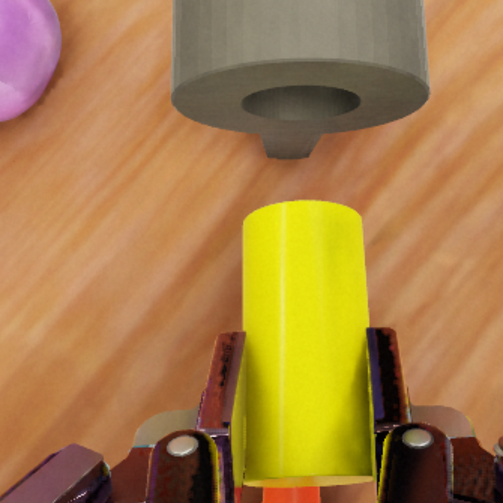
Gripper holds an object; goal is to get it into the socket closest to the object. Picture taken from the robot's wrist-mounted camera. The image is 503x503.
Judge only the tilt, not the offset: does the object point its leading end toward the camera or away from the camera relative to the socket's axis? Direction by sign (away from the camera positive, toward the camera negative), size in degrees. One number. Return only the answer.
12.9
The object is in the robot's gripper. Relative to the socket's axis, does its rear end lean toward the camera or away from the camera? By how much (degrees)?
Toward, 12.9°
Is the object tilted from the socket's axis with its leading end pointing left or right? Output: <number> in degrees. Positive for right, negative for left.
-0.6
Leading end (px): (302, 222)
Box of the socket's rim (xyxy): [240, 85, 360, 120]
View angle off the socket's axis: 73.4°
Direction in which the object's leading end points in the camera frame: [-0.04, -0.88, 0.48]
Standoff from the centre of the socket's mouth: 30.5 mm
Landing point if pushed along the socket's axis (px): (299, 106)
